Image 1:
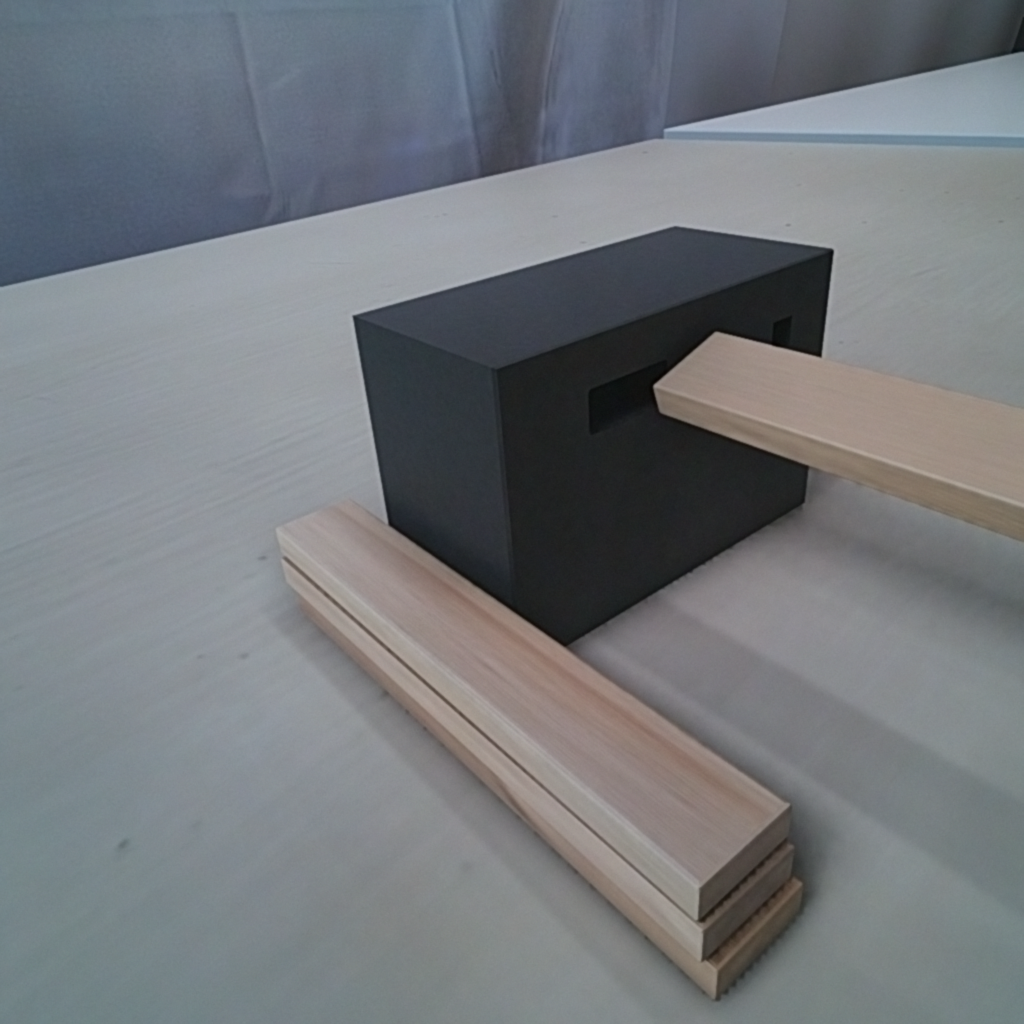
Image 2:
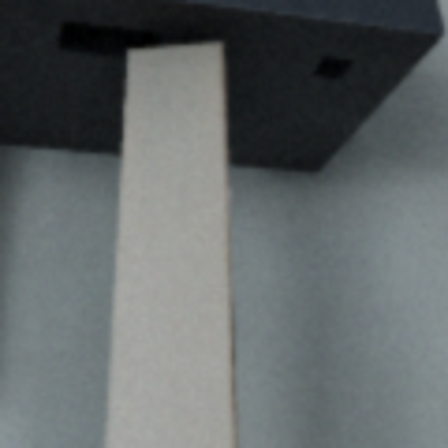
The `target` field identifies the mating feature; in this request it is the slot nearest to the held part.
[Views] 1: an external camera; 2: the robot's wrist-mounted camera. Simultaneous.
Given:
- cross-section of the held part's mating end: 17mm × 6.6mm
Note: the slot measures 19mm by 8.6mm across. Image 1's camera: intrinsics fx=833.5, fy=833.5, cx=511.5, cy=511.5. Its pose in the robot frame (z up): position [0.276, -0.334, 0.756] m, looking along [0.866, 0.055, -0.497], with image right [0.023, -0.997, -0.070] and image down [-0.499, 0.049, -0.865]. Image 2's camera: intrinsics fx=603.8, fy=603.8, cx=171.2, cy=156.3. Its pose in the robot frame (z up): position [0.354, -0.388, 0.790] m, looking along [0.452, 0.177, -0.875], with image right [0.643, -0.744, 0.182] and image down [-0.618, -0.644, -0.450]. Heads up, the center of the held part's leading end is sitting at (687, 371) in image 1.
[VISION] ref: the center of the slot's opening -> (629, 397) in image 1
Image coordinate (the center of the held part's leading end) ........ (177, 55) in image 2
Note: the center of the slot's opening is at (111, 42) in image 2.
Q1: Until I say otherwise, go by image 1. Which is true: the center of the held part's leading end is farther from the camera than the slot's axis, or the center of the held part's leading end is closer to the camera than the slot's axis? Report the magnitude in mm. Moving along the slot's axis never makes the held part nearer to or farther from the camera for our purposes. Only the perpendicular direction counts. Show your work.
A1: Image 1: leading end at (687, 371), slot at (629, 397)
Image 2: leading end at (177, 55), slot at (111, 42)
Let g be the gap along the axis, d the offset away from image 1's camera, and s the offset downward in image 1
s ≈ -7.2 mm
In image 1 it looks 8.0 mm out along the axis: 0.76 g + 0.64 d + 0.02 s = 8.0
In image 2 it looks 11.9 mm across the axis (right is positive): 0.86 d - 0.51 s = 11.9
Solving: g = 2.7 mm, d = 9.6 mm
=> farther, 9.6 mm
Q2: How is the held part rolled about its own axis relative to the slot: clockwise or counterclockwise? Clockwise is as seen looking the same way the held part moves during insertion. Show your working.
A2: Across its leading end, its midline runs from (655, 399) to (718, 344)
Matched to the slot, that would run from (653, 385) to (719, 358)
So it's rolled about 19° counterclockwise
=> counterclockwise
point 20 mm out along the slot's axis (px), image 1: (723, 430)
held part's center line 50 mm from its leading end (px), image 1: (976, 458)
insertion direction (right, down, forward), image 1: [-0.63, -0.35, 0.70]
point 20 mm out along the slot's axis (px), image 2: (105, 137)
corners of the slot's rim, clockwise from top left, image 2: (59, 20), (167, 33), (159, 61), (58, 50)
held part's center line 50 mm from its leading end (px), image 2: (173, 338)
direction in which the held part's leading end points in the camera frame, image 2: [0.02, -0.89, 0.46]
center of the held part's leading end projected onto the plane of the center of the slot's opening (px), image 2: (177, 43)
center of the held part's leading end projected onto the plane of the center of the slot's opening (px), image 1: (676, 368)
